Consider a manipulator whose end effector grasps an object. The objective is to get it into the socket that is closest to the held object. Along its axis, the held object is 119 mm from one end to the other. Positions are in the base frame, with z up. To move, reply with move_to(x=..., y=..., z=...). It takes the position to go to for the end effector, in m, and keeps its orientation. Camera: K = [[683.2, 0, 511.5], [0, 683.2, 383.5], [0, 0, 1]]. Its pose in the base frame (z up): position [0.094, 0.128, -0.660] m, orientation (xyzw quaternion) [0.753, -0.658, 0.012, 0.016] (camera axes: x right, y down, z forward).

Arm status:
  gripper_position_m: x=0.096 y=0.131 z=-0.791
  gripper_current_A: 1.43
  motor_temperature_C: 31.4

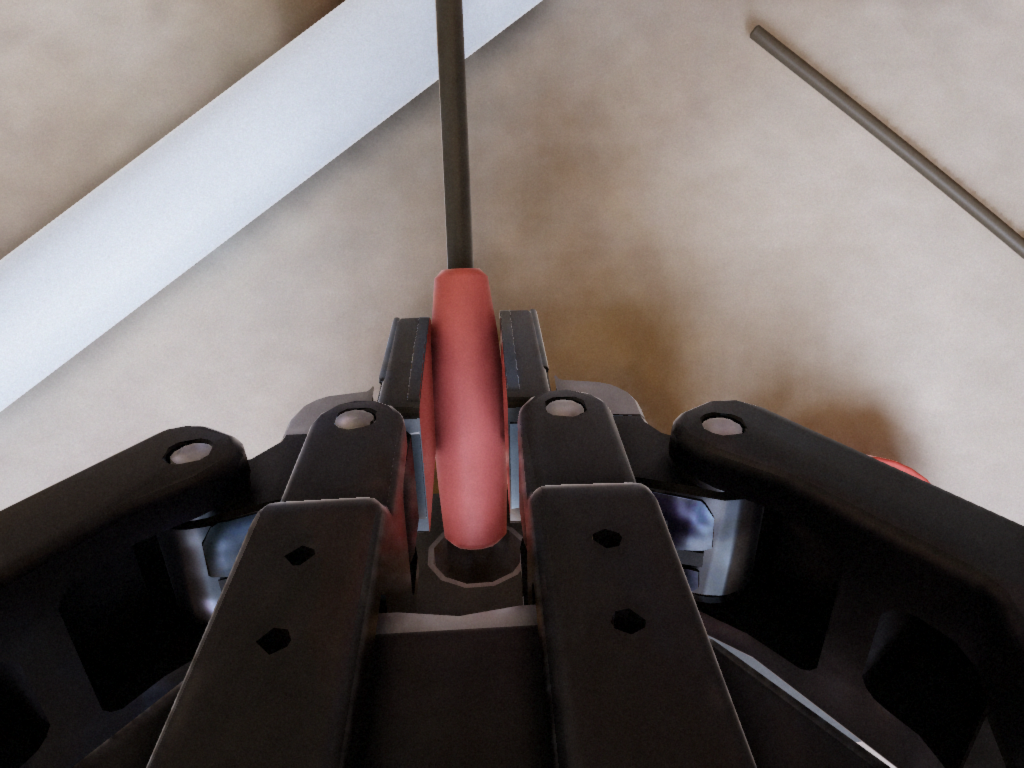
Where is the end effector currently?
x=0.096 y=0.131 z=-0.791

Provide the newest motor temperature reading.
31.4 C

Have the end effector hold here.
move_to(x=0.096, y=0.131, z=-0.791)

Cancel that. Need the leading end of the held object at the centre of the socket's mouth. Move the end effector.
move_to(x=0.094, y=0.130, z=-0.793)
